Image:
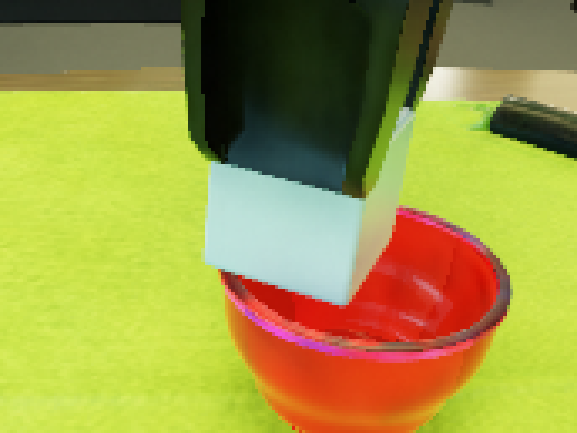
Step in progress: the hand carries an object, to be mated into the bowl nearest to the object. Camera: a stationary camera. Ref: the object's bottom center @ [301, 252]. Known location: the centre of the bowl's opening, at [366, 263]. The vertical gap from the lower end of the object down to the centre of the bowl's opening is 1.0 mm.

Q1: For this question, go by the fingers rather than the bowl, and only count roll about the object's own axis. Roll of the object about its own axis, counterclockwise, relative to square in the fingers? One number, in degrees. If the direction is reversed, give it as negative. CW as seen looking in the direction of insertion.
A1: -1
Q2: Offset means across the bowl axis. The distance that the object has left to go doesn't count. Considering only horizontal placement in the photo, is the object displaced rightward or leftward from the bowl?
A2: It's displaced leftward.
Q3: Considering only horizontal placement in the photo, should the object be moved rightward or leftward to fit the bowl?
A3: It should be moved rightward.
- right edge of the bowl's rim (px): [497, 279]
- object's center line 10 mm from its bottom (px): [309, 196]
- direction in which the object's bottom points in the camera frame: [-0.17, 0.85, 0.50]
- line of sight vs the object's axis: 60°
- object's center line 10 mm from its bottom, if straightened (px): [307, 195]
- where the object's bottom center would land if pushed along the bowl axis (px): [300, 258]
